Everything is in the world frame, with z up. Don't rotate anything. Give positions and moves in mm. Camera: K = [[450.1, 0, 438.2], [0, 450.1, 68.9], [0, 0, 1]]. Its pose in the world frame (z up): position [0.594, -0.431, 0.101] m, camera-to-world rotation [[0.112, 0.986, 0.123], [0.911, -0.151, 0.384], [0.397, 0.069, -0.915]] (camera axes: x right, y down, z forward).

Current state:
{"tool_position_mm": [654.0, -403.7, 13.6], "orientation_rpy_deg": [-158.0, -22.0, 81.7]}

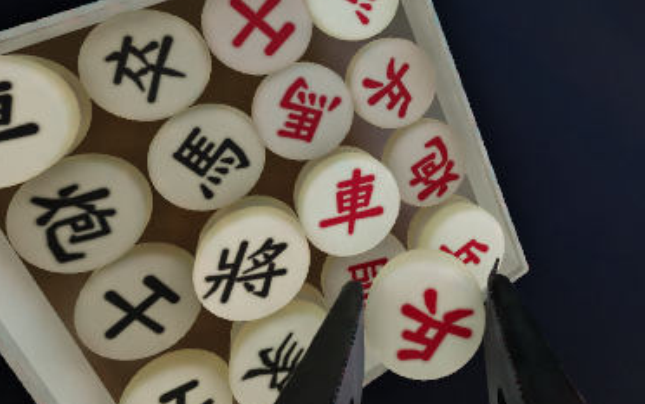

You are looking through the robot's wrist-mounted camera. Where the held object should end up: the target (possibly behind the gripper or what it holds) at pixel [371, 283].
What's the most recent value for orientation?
[-158.0, -22.0, 81.7]
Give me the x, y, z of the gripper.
[654.0, -403.7, 13.6]
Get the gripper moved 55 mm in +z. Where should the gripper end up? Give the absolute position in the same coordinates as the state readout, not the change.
[654.0, -403.7, 68.6]
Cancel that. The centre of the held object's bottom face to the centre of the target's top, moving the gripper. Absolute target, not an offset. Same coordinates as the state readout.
[663.3, -410.0, -15.8]
